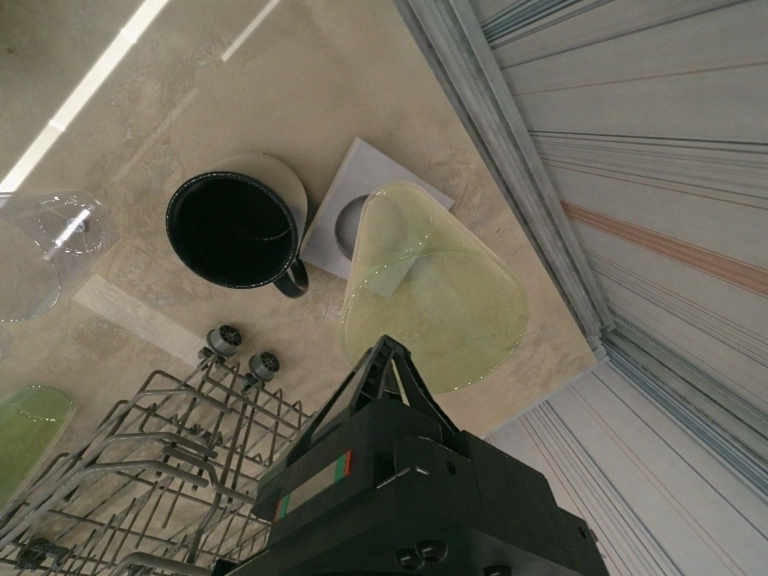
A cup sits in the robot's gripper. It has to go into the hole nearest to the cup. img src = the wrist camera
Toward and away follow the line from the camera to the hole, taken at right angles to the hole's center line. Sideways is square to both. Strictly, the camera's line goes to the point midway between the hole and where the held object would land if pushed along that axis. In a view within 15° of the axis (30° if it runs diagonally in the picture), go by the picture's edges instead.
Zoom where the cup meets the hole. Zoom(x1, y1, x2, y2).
zoom(240, 100, 580, 440)
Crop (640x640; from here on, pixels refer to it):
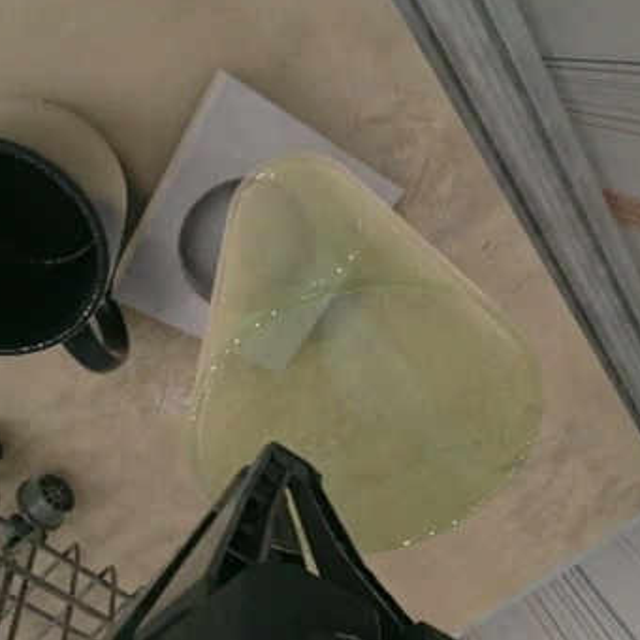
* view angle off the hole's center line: 20°
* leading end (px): x=298, y=223
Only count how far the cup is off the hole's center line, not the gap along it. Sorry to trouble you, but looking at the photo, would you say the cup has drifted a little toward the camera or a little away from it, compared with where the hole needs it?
toward
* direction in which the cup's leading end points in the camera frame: [-0.07, -0.54, 0.84]
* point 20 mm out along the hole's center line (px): x=255, y=263
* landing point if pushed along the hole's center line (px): x=288, y=210
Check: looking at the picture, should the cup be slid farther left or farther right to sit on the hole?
Farther left
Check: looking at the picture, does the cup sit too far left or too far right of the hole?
Too far right
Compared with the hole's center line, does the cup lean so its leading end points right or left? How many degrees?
7° right
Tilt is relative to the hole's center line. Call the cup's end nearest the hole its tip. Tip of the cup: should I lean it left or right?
Left.
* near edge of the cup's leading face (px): x=263, y=160
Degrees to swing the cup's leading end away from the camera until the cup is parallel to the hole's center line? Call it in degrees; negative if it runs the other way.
1
